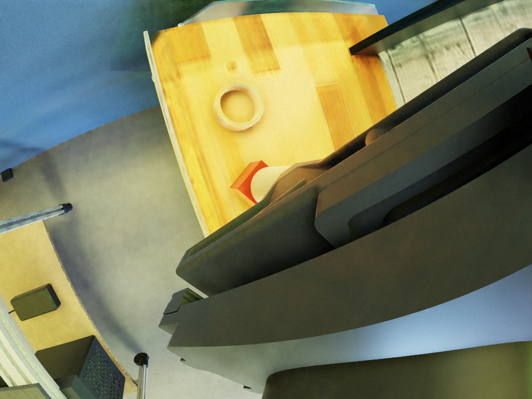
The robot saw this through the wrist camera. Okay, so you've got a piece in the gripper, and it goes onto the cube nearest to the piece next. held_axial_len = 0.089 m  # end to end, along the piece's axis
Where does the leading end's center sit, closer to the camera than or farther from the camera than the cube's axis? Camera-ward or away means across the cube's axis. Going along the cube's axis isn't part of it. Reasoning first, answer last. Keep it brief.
Leading end at [269, 186], cube at [264, 186]
Gap along the axis ≈ 2.2 mm
Pushed straight on, it lands at [268, 186]
Its miss has a component of 3.8 px farther from the camera
Scale that way ≈ 1.28 px/mm
Offset = 3.8 / 1.28 = 3.0 mm
=> farther
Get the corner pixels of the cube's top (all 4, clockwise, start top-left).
[261, 159], [289, 184], [266, 214], [237, 189]
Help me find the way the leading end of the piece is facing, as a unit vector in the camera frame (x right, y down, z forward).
[-0.34, -0.09, 0.94]
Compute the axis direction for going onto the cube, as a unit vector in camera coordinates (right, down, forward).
[-0.34, -0.07, 0.94]
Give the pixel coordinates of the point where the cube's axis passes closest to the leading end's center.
[265, 187]
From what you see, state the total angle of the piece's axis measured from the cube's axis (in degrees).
1 deg
